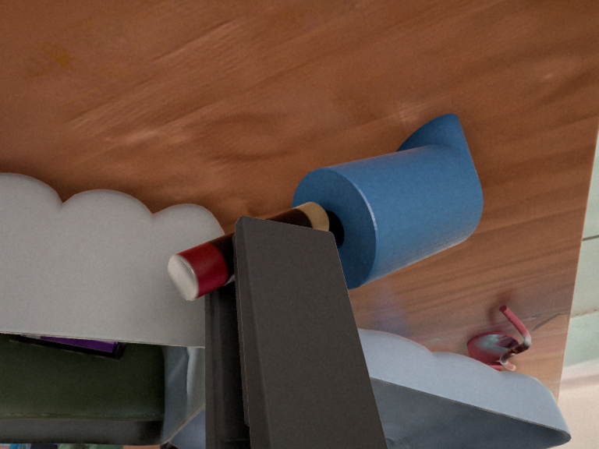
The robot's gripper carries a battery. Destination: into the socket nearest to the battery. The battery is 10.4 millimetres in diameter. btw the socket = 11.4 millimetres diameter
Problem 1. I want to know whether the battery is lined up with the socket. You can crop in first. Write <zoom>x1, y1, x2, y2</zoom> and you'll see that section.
<zoom>260, 130, 370, 240</zoom>
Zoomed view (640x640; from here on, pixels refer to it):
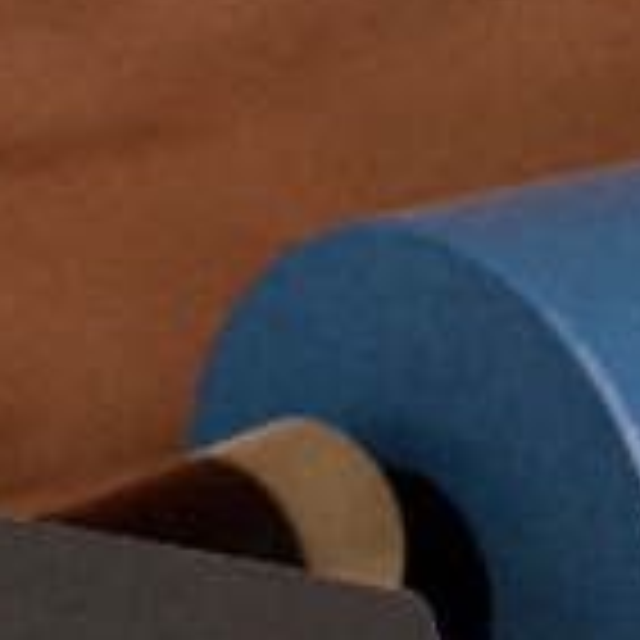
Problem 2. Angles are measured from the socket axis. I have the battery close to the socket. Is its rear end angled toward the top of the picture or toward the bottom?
Bottom
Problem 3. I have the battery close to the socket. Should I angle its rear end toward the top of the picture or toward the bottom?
Top
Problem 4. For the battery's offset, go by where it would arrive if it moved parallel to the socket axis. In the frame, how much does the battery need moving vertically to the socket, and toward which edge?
3.9 mm, toward the bottom edge
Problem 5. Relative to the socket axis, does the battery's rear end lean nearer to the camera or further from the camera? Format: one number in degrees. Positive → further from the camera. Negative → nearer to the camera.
-6
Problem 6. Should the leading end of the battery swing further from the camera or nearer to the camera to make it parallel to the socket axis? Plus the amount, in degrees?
6 degrees nearer
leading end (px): [343, 515]
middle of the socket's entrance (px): [407, 583]
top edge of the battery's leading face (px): [306, 417]
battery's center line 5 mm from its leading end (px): [272, 546]
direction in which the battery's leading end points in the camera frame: [0.67, -0.29, 0.68]
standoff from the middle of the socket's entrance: 3.0 mm
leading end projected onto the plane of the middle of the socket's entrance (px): [391, 501]
